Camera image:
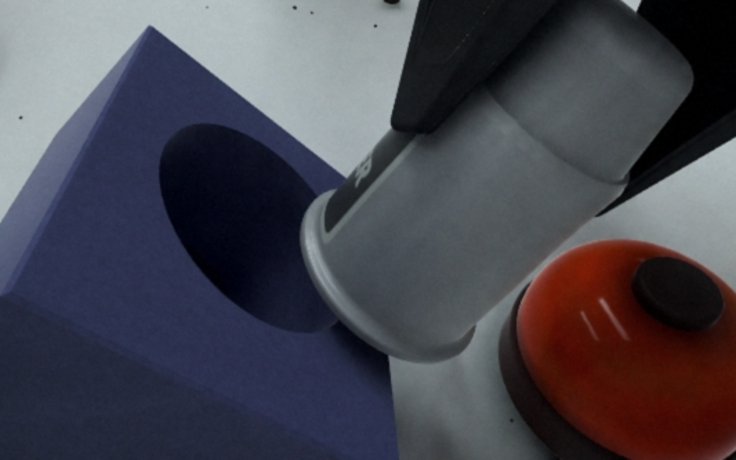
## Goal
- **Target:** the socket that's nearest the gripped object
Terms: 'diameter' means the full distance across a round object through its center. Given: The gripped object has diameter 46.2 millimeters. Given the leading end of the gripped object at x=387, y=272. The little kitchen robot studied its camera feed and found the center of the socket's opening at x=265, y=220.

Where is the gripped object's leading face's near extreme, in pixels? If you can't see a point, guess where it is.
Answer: x=339, y=324

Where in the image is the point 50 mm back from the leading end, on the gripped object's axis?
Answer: x=544, y=111

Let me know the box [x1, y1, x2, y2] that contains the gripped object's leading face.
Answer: [297, 194, 469, 366]

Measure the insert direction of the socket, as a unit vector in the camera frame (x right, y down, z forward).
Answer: [-0.71, 0.57, 0.41]

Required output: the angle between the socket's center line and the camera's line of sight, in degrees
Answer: 57°

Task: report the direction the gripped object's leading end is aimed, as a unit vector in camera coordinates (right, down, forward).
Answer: [-0.53, 0.66, 0.53]

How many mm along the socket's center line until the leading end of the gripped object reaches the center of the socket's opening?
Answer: 7 mm

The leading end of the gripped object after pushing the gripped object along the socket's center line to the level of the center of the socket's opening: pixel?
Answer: x=366, y=287

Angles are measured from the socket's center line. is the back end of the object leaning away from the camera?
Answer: no

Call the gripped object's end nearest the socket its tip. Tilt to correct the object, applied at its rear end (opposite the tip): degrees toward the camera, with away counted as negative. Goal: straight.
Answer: -9°

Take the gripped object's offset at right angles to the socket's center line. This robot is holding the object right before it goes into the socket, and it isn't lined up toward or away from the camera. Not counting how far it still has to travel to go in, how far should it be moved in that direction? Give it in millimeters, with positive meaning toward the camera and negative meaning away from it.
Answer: +17 mm

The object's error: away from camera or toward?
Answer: Away from the camera.

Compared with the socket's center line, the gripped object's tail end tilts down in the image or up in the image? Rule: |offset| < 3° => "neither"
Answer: up
